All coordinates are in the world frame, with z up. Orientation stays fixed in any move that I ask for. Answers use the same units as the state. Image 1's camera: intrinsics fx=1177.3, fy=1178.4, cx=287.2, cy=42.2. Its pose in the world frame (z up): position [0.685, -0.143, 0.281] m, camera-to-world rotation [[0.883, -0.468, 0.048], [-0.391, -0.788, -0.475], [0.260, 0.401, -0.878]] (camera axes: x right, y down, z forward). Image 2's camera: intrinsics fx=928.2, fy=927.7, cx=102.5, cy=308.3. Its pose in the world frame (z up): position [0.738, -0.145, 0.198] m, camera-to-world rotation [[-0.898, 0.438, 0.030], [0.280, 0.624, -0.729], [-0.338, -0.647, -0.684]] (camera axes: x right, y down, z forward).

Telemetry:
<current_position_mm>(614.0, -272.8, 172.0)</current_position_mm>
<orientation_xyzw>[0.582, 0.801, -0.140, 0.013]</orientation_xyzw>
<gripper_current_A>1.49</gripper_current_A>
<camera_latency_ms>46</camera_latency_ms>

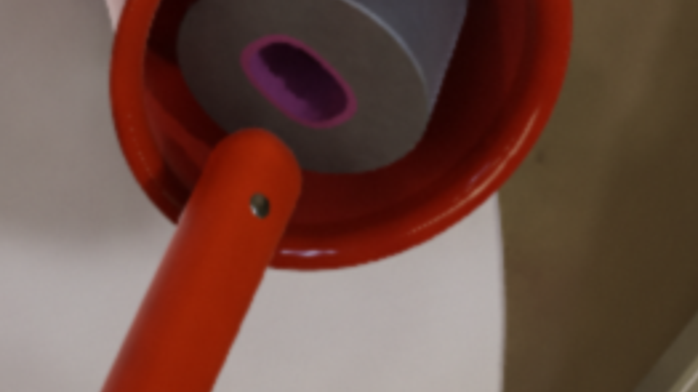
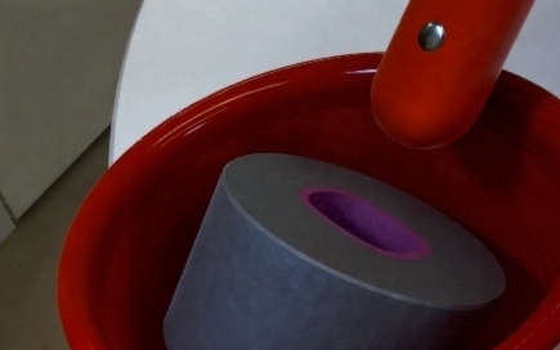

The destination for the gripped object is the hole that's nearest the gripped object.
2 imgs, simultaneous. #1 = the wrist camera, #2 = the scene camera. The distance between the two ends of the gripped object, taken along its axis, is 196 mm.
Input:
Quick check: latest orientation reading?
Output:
[0.582, 0.801, -0.140, 0.013]
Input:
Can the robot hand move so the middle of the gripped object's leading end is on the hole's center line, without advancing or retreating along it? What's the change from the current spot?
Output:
(0.9, 1.4, 0.9)
